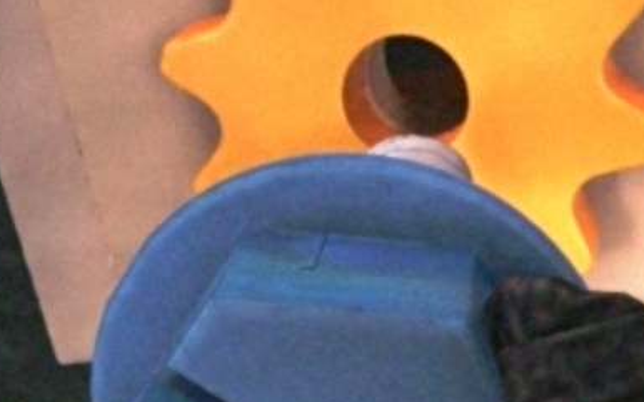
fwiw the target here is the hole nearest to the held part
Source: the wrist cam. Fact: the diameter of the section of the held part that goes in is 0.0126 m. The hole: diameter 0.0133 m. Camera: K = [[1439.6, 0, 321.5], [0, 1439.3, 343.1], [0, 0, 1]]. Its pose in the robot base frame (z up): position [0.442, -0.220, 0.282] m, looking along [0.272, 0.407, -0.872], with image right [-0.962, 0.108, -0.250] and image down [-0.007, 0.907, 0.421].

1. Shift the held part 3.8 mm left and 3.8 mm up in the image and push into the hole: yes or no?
No. Tilt the held part's back end 6.5° left, pivoting on its leading end. Then make that move, and push it straight in.
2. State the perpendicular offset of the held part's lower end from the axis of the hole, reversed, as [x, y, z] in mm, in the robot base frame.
[3.4, -4.2, 0.0]
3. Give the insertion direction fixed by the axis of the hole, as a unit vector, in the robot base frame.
[0.00, 0.00, -1.00]
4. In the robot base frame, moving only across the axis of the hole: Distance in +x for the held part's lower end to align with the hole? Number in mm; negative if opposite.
3.4
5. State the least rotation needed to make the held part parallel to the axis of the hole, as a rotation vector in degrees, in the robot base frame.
[-1, 7, 0]
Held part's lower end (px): (406, 192)
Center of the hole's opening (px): (404, 99)
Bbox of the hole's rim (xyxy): [342, 35, 467, 160]
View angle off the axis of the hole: 19.5°
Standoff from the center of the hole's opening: 17.4 mm
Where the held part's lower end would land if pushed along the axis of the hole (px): (439, 137)
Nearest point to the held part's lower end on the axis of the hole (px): (367, 150)
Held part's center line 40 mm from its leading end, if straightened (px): (293, 379)
